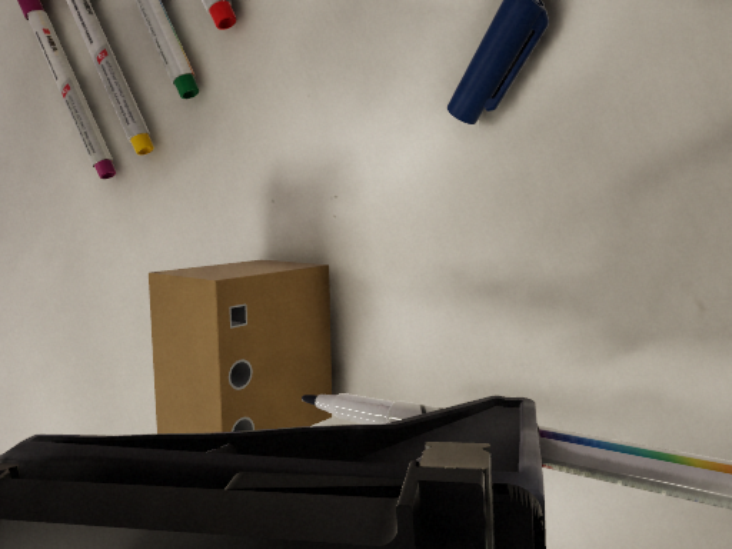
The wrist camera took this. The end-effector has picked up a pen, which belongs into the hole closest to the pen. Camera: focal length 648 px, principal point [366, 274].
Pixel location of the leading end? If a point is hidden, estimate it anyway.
[302, 397]
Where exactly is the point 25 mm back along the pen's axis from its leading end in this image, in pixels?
[365, 410]
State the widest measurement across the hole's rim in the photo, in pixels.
26
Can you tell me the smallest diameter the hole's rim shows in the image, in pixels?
19
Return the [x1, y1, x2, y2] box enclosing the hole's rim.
[230, 361, 250, 387]
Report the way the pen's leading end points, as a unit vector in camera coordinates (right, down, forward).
[-0.84, -0.06, 0.54]
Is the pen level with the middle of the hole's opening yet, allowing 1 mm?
no
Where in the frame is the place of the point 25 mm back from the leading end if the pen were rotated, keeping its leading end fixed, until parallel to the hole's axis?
[359, 412]
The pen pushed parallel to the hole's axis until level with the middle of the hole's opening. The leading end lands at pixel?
[241, 381]
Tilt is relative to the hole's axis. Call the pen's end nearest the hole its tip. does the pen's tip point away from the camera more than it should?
no
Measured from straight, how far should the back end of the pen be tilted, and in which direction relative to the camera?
6°, toward the camera
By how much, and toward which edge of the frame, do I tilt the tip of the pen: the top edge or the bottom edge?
3° toward the top edge
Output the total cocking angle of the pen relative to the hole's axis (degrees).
7
